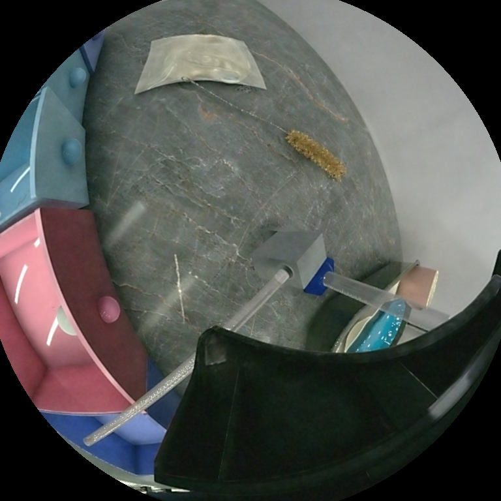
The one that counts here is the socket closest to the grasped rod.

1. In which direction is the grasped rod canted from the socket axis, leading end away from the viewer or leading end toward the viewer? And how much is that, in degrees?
toward, 11 degrees
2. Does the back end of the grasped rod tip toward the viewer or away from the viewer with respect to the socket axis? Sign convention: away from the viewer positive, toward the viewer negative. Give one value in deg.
11
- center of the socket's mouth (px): [285, 271]
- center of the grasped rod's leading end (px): [284, 273]
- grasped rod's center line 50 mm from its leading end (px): [225, 333]
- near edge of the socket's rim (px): [289, 267]
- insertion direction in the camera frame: [0.66, -0.53, 0.54]
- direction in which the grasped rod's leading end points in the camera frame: [0.69, -0.62, 0.37]
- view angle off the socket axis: 54 degrees
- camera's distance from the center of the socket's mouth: 11.5 cm
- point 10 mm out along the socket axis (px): [276, 281]
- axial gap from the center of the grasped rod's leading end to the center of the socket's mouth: 2 mm
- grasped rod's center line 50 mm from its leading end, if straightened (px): [226, 332]
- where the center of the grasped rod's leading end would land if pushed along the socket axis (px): [285, 271]
